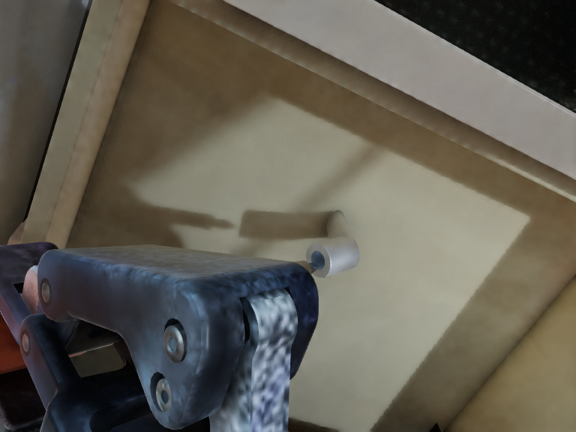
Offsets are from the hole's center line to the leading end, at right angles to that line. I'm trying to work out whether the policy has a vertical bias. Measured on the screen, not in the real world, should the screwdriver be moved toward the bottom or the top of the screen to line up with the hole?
Top

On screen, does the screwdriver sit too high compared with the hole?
No

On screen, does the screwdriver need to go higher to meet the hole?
Yes

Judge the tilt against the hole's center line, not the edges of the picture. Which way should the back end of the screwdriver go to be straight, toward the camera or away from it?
Away from the camera, by 9.1°.

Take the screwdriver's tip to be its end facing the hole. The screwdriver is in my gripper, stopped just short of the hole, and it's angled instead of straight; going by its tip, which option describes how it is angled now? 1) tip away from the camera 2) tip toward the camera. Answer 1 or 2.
1

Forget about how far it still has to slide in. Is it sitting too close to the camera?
Yes

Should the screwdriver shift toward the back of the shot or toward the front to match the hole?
Toward the back

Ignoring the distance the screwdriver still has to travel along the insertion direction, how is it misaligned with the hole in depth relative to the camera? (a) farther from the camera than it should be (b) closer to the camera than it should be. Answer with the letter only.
b
